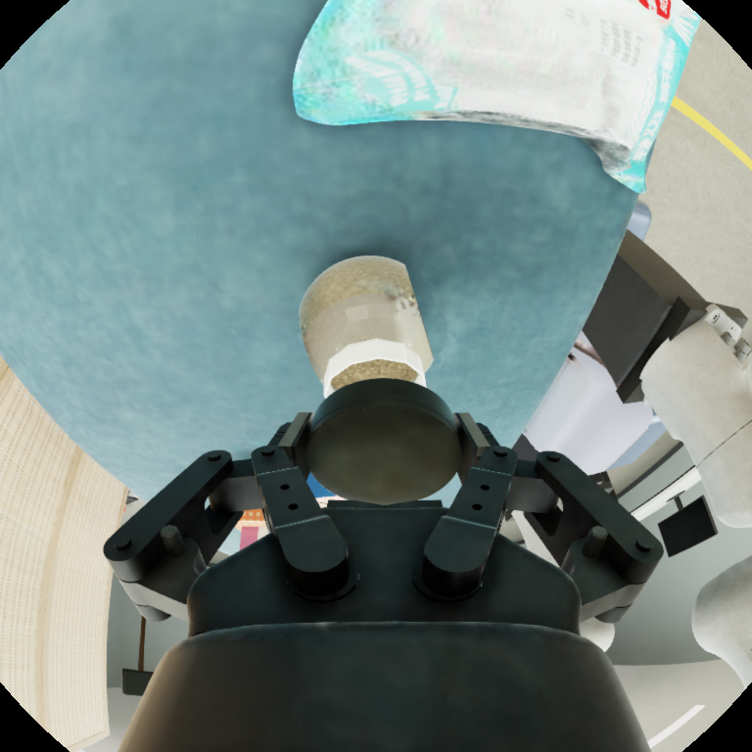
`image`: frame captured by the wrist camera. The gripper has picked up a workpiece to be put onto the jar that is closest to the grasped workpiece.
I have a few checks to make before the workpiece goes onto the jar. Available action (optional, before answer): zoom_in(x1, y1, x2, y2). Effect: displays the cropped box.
zoom_in(250, 270, 530, 550)
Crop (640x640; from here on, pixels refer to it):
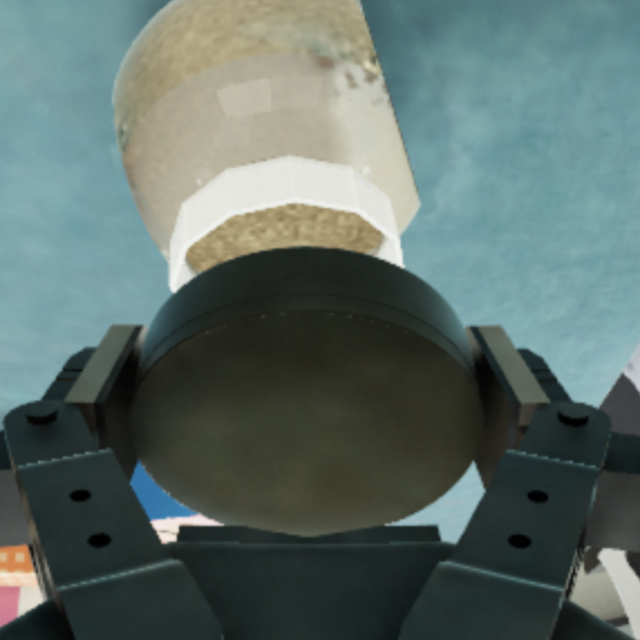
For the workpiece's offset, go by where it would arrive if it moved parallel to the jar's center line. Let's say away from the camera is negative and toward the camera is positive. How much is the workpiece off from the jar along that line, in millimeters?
+17.9 mm
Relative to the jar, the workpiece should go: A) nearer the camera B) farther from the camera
B
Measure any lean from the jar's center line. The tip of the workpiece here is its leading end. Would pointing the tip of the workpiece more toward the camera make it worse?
No
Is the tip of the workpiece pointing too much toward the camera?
No
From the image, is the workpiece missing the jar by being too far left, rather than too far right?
No
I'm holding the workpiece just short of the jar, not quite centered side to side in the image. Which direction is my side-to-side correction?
Leftward.
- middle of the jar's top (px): (289, 282)
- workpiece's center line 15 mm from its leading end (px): (306, 437)
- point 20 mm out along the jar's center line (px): (296, 350)
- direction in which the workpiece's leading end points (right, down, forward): [0.02, -0.58, 0.81]
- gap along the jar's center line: 38.7 mm
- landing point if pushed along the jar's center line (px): (289, 233)
